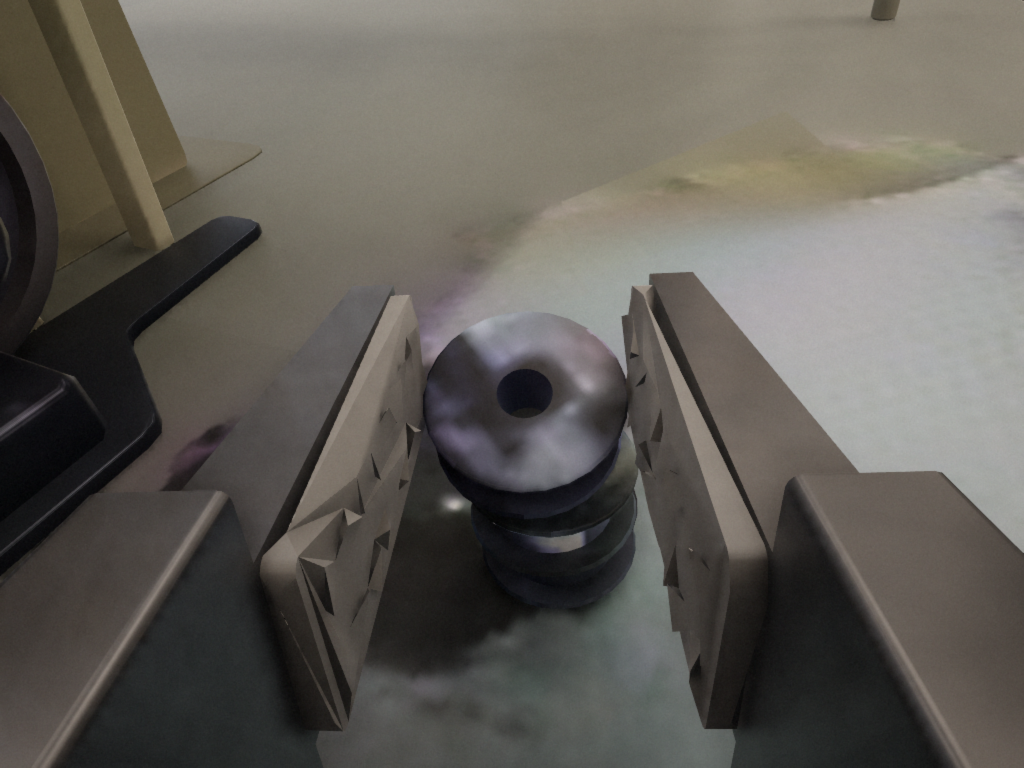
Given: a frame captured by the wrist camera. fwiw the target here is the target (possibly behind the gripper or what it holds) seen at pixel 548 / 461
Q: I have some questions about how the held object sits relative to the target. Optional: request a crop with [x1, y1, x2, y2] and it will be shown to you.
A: [300, 270, 720, 690]
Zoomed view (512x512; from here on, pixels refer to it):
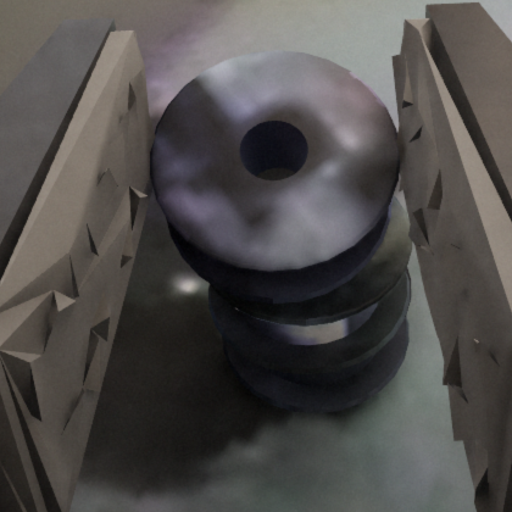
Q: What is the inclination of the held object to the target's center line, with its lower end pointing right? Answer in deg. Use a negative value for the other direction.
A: -1
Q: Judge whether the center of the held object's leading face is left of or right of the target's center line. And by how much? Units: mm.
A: left, 2.2 mm
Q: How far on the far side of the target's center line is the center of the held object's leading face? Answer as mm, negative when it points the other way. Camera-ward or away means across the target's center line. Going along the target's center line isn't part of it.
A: -0.3
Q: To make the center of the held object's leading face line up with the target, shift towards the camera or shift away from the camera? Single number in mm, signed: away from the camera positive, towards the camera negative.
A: 0.3
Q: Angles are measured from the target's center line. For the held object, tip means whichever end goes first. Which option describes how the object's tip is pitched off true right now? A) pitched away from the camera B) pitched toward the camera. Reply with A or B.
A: A
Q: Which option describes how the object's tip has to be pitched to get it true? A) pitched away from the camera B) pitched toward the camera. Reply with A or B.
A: B
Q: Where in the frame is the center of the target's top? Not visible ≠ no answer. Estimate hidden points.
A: (303, 233)
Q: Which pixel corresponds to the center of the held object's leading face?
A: (277, 195)
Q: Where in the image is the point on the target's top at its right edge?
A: (411, 222)
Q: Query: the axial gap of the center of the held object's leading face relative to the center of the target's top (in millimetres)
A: 6.1 mm
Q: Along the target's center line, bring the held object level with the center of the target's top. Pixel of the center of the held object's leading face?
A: (282, 237)
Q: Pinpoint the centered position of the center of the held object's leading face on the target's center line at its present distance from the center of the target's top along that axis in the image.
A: (299, 190)
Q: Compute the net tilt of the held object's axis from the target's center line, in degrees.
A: 19°
